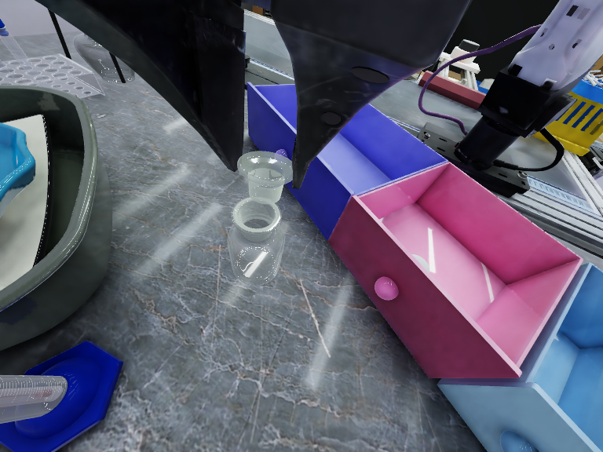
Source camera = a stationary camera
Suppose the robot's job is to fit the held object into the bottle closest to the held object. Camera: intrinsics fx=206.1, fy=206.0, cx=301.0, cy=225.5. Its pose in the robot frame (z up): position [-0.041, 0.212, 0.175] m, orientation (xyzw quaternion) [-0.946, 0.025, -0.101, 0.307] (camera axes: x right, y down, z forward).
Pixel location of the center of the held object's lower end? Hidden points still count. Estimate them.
[265, 194]

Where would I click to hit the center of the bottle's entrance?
[256, 213]

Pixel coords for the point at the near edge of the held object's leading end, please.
[265, 204]

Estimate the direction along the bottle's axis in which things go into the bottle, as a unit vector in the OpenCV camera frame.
[-0.18, 0.59, 0.79]

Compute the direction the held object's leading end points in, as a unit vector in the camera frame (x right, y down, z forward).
[-0.20, 0.71, 0.68]

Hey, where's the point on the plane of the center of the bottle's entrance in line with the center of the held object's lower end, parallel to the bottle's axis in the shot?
[264, 198]

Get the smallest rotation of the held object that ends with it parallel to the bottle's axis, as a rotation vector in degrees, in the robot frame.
[9, -2, 0]

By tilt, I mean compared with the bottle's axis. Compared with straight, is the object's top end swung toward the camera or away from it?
The top end is swung away from the camera.

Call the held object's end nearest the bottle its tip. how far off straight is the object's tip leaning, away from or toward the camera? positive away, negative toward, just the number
-9°

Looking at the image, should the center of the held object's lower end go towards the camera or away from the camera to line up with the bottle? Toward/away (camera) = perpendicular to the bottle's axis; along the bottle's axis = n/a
towards

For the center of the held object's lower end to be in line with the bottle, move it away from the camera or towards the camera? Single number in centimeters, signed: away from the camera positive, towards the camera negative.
-1.45

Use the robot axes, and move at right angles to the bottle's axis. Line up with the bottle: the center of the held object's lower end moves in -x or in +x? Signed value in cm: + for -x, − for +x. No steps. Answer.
0.55
